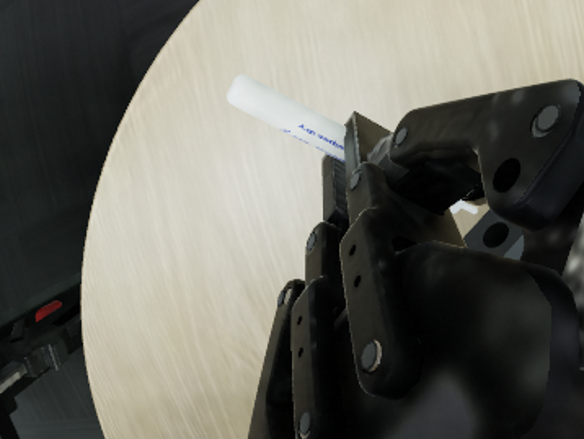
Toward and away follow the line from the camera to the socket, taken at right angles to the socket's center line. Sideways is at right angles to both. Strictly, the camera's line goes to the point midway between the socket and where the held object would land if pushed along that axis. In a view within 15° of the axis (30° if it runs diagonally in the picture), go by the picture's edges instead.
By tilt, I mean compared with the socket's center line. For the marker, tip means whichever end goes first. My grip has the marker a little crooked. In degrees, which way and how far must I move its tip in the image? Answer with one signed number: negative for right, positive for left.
16°
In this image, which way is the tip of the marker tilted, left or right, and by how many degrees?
Right, 16 degrees
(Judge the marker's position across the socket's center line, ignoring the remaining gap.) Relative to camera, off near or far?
Near
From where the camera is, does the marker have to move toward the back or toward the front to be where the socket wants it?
back
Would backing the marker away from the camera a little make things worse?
No
